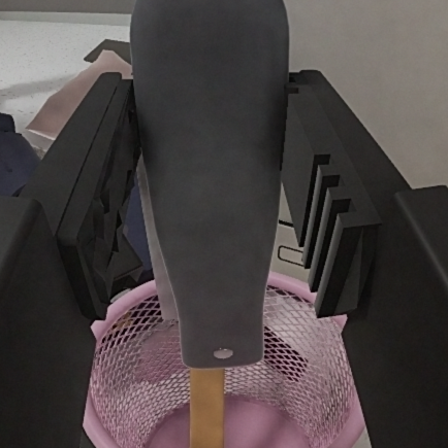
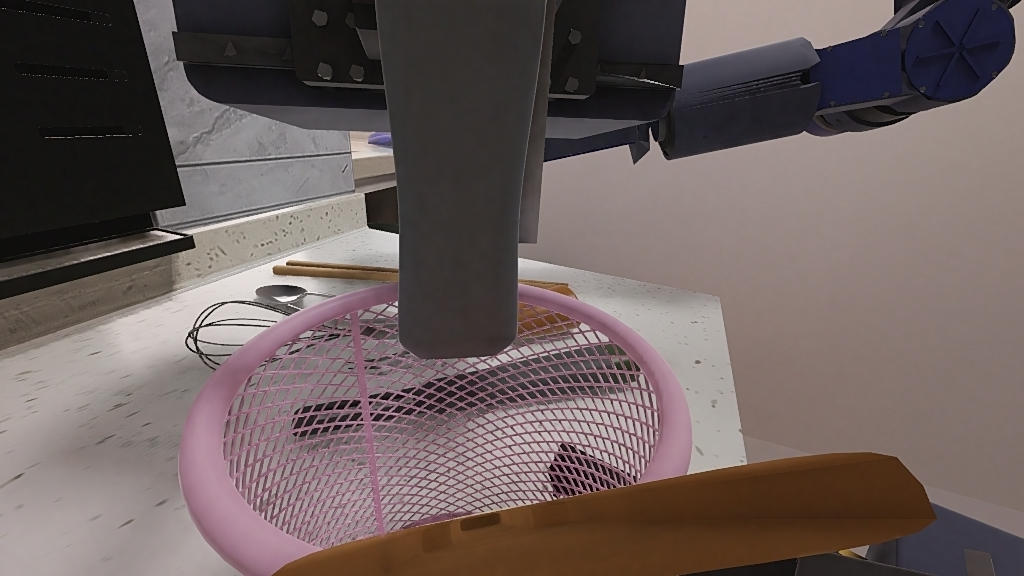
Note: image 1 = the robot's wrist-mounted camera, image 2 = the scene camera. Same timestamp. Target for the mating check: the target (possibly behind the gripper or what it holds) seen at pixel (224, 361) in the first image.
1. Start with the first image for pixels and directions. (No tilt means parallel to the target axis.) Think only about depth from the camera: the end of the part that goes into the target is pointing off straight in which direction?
Away from the camera

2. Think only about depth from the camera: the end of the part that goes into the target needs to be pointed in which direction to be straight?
Toward the camera
